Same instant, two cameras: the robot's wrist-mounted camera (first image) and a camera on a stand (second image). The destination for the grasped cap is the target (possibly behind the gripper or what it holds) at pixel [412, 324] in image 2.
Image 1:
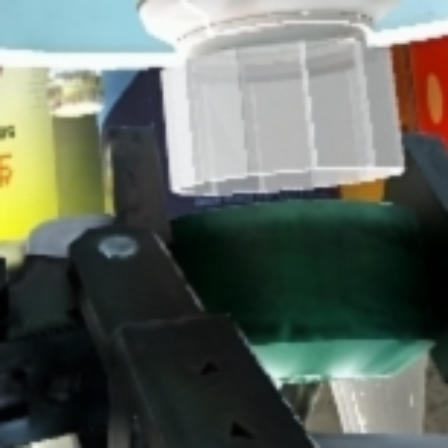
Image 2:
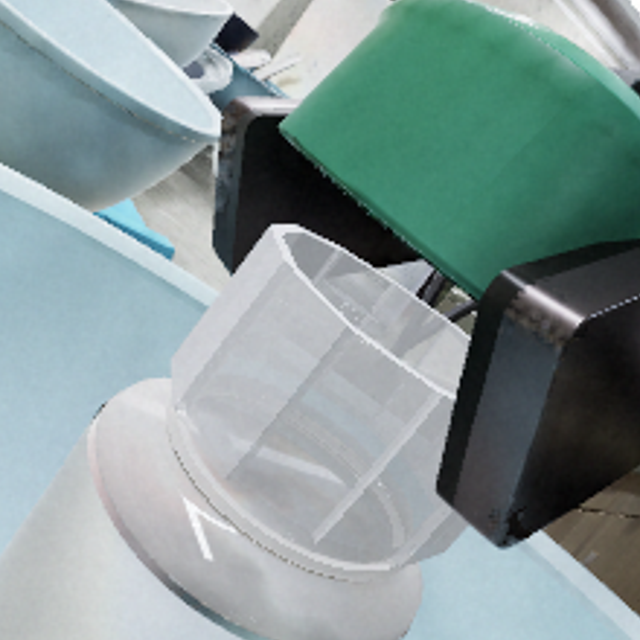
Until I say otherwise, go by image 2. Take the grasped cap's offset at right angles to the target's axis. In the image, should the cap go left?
No
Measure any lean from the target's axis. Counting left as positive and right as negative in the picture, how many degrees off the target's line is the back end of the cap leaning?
-4°
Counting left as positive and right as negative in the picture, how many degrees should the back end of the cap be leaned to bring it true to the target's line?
4°
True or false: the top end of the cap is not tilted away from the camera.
False
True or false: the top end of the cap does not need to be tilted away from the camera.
True
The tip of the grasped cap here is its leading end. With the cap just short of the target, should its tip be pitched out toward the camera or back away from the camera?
Back away from the camera
